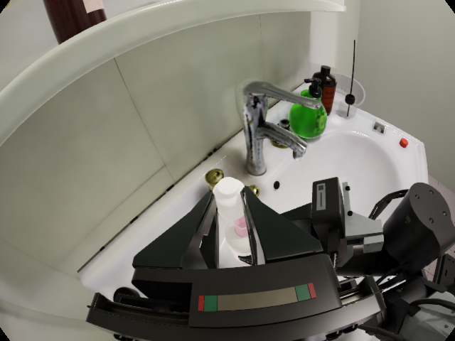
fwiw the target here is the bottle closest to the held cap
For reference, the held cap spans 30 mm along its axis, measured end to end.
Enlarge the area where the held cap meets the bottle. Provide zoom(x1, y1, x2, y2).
zoom(180, 170, 280, 270)
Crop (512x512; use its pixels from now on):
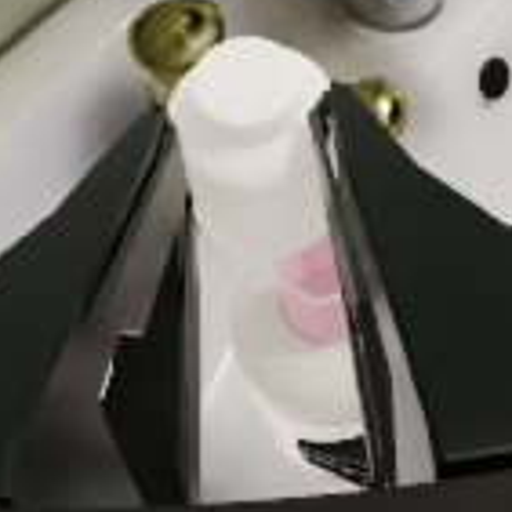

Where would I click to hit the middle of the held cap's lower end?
[267, 188]

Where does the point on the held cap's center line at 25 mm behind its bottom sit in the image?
[247, 97]

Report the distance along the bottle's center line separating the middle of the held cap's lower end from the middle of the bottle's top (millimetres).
33.5 mm

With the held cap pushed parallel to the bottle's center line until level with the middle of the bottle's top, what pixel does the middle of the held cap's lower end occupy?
[289, 277]

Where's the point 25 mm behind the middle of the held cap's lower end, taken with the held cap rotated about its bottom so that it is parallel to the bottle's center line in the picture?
[244, 95]

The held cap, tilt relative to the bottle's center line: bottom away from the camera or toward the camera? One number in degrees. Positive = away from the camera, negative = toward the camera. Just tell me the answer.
1
